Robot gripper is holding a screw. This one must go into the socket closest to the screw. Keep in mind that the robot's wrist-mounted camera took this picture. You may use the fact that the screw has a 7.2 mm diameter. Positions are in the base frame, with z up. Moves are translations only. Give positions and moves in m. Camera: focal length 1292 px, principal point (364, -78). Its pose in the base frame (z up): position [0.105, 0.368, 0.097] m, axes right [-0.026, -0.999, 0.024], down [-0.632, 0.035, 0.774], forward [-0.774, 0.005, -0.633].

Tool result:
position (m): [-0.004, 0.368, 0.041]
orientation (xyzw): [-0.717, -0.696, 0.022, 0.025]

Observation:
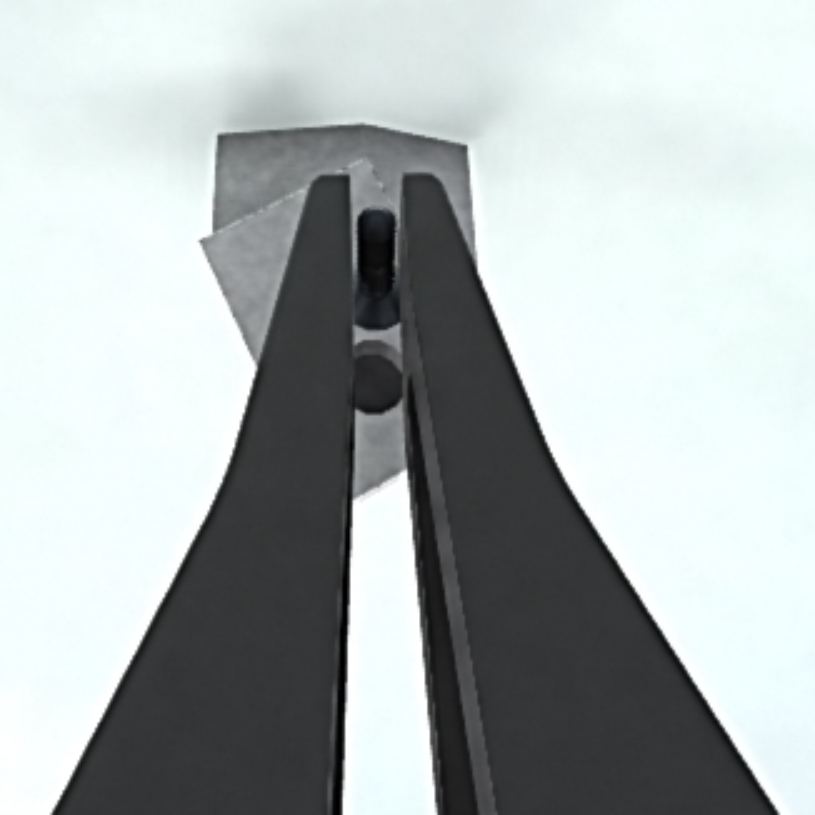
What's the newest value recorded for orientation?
[-0.717, -0.696, 0.022, 0.025]
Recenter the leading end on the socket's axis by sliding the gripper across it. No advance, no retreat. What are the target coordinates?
[-0.005, 0.368, 0.044]
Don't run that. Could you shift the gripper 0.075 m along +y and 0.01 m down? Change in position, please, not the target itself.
[0.000, 0.075, -0.010]
